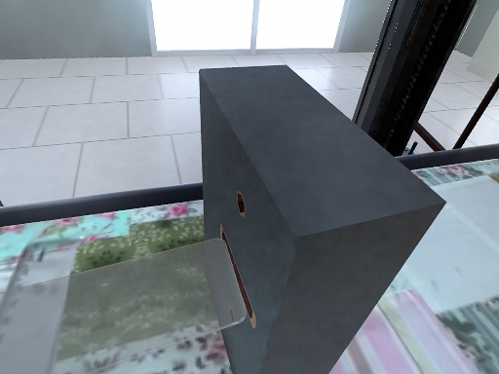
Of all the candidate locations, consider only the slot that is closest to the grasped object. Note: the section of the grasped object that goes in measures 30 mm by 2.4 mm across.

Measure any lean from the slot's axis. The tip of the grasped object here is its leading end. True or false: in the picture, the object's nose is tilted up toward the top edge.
True
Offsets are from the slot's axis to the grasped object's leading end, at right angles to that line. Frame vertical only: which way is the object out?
Toward the bottom
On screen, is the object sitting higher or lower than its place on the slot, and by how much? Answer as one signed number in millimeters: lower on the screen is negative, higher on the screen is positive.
-1.3 mm
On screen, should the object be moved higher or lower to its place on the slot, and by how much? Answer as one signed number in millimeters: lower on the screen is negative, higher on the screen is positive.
+1.3 mm
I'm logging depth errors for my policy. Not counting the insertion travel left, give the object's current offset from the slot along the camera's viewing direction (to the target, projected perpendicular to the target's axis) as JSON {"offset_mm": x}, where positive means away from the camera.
{"offset_mm": -4.4}
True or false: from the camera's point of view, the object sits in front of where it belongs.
True
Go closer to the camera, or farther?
Farther.
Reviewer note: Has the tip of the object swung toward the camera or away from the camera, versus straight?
The tip has swung 4.6° toward the camera.
